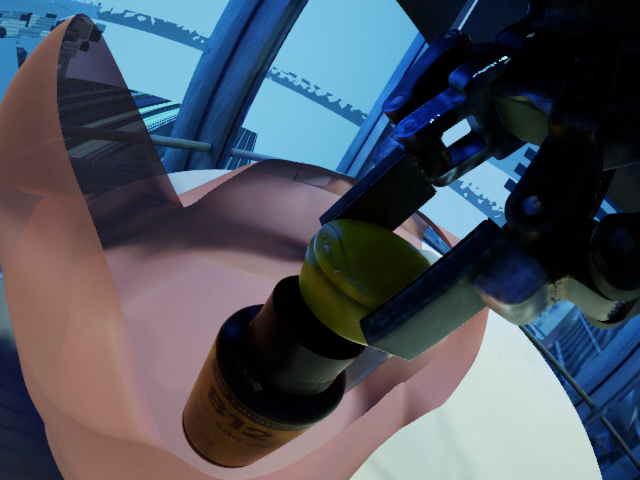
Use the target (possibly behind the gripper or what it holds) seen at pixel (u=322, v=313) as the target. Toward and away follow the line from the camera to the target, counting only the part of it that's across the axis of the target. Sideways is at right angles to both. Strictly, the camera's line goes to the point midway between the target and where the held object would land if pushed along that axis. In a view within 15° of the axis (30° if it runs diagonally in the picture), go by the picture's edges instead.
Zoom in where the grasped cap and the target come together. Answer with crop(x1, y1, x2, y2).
crop(230, 180, 490, 440)
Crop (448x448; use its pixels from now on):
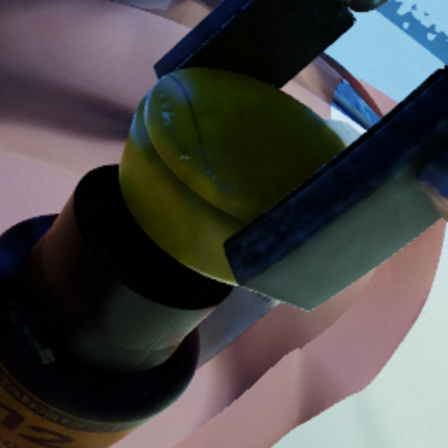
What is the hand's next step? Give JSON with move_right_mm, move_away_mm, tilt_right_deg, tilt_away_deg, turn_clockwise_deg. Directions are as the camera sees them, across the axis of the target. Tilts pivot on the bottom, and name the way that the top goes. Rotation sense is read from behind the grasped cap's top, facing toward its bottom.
{"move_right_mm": -5.1, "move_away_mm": -10.3, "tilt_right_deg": 8, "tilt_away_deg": 9, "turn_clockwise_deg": 0}
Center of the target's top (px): (160, 230)
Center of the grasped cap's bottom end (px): (227, 195)
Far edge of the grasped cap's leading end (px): (259, 148)
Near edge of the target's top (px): (115, 279)
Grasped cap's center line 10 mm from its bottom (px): (252, 153)
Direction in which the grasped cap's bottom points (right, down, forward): [-0.32, 0.80, 0.51]
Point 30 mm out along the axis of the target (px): (266, 92)
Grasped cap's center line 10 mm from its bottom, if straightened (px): (260, 154)
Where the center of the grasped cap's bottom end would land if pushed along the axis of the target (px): (203, 223)
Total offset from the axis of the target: 11.6 mm
